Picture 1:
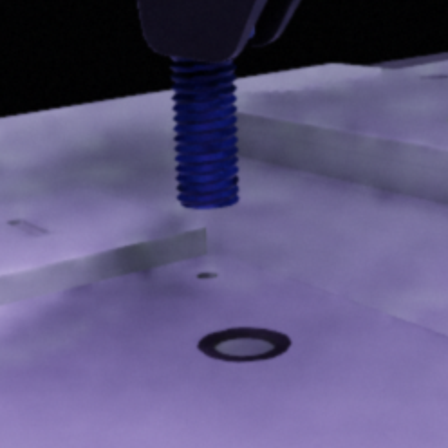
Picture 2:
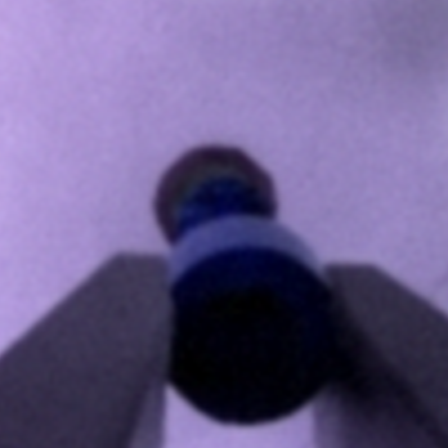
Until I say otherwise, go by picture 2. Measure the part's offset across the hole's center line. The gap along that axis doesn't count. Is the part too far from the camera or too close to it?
Too close to the camera, by 5 mm.
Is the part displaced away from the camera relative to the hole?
No
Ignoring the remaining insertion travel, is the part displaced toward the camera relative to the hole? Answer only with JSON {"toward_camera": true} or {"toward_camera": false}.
{"toward_camera": true}
